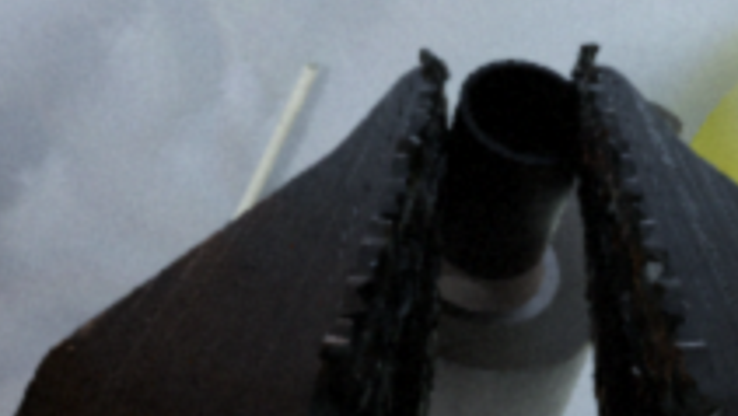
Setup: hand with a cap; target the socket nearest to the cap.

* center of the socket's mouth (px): [477, 255]
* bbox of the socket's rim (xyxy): [409, 204, 545, 312]
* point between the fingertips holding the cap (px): [512, 95]
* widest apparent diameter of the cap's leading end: 127 px
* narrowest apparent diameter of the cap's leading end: 101 px
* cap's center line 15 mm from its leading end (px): [509, 160]
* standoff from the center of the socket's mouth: 3.4 mm
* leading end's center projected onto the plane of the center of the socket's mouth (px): [479, 247]
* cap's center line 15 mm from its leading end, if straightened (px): [511, 150]
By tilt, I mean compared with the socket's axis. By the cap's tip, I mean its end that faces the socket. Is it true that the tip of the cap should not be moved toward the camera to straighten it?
No
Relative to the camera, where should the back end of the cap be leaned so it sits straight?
Away from the camera
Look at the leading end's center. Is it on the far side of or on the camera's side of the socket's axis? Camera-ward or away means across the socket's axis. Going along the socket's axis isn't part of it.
far side
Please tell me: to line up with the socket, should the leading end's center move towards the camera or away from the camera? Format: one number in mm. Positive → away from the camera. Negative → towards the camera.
-1.7
